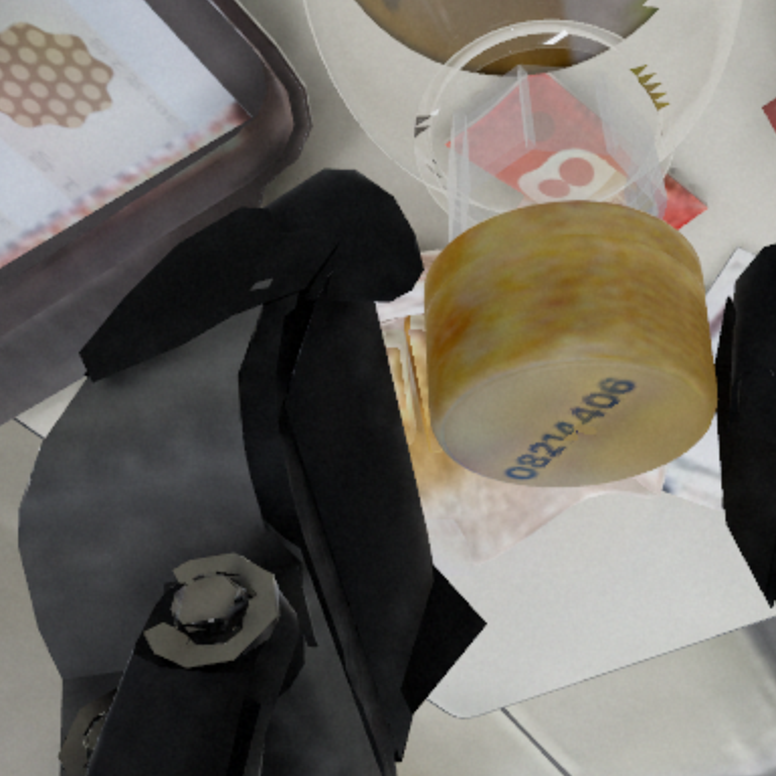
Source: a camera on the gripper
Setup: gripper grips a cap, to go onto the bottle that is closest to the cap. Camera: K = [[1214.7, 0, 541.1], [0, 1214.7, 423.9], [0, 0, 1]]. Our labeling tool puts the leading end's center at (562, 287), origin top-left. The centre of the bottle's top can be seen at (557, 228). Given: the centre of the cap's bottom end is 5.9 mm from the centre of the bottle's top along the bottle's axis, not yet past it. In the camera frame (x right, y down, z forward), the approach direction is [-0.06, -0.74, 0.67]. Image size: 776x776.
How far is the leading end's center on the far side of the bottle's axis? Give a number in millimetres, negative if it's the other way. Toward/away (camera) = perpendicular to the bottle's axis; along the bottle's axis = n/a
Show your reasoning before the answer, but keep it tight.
Leading end at (562, 287), bottle at (557, 228)
Gap along the axis ≈ 5.9 mm
Pushed straight on, it lands at (558, 250)
Its miss has a component of 22.5 px away from the camera
Scale that way ≈ 7.29 px/mm
Offset = 22.5 / 7.29 = 3.1 mm
So: 3.1

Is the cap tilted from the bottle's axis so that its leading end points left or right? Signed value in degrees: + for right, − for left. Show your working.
Leading end at (562, 287)
10 mm back along its center line: (569, 368)
If it were straight, that would be at (570, 353)
The difference has a component of 2.3 px left
At about 9.98 px/mm, that's 2.3 / 9.98 = 0.2 mm
Its rear end leans asin(0.2 / 10) = 1° that way, so its leading end points right
So: 1

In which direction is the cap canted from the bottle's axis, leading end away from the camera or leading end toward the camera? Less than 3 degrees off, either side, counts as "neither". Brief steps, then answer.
If it were straight, the cap would be seen about 42° from end-on
It's seen about 55° from end-on
Its rear end leans 55 - 42 = 13° away from the camera, so its leading end points toward the camera
So: Toward

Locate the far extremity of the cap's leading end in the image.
(571, 359)

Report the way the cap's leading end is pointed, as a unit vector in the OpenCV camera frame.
[-0.06, -0.87, 0.48]

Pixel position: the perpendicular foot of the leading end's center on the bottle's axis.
(562, 264)

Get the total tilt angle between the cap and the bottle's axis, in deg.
13
